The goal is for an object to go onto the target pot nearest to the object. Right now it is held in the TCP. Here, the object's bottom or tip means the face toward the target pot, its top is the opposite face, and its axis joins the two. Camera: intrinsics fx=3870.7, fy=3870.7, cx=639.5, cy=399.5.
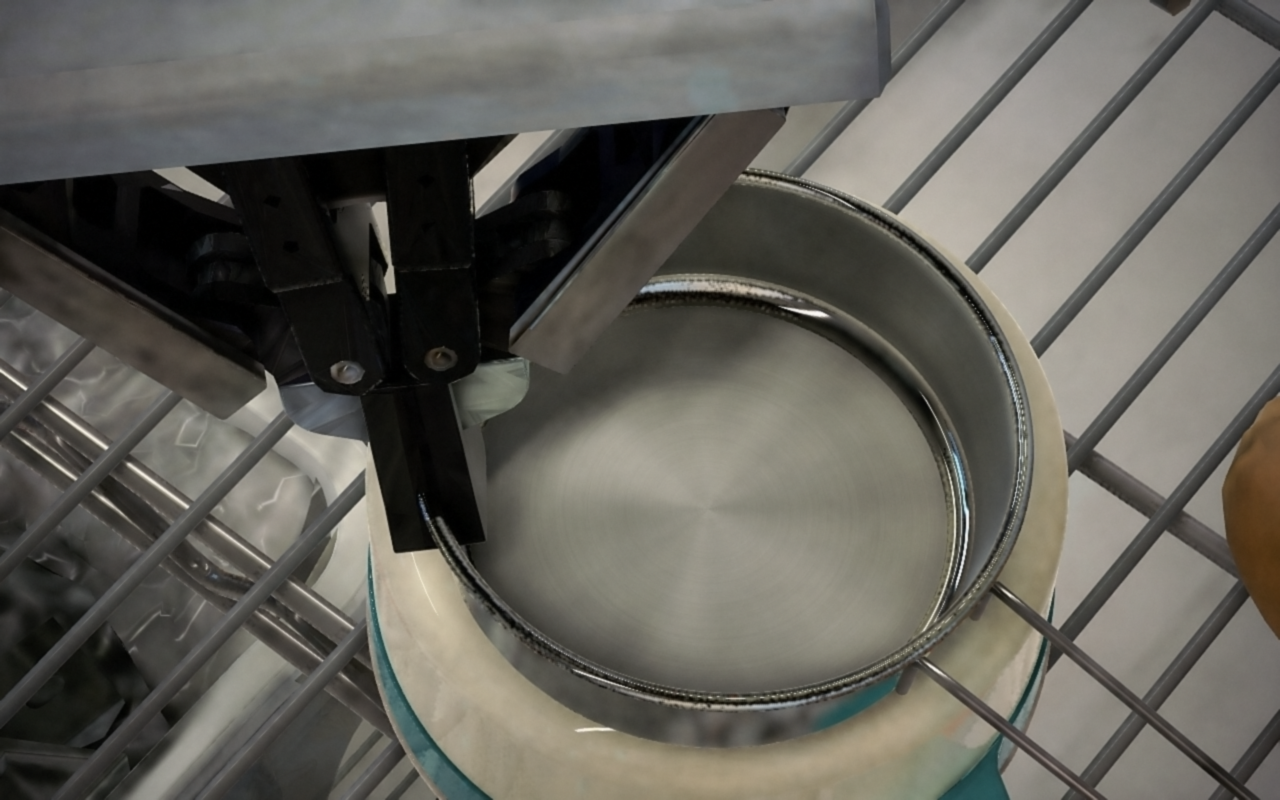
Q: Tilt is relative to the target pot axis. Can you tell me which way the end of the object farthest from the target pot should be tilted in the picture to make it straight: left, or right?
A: Left
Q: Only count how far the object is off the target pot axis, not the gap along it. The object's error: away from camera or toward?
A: Toward the camera.
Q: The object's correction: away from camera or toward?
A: Away from the camera.
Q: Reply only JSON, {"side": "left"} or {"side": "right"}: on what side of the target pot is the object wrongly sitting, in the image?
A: {"side": "left"}
